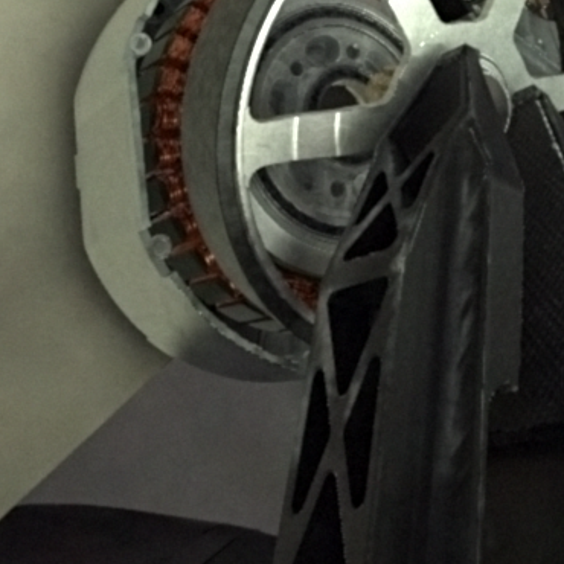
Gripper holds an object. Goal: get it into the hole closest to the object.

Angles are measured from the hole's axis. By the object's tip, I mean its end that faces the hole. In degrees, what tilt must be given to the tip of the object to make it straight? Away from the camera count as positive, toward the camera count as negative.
-12°

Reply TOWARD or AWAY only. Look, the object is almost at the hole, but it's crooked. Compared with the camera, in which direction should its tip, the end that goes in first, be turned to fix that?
TOWARD

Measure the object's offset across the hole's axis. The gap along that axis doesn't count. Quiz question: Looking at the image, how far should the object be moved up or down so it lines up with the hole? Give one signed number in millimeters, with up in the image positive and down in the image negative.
-2.7 mm

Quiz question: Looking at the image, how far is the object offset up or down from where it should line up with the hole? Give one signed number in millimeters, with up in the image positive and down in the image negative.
+2.7 mm

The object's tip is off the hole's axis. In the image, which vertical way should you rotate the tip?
Down

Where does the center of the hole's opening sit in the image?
(351, 115)

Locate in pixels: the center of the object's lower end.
(378, 89)

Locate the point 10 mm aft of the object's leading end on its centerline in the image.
(406, 95)

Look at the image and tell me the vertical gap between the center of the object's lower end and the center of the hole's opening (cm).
1.10 cm

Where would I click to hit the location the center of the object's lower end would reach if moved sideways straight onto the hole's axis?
(382, 102)

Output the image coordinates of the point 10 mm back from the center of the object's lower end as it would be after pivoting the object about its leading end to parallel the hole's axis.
(409, 75)

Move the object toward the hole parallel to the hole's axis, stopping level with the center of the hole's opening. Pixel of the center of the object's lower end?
(347, 102)
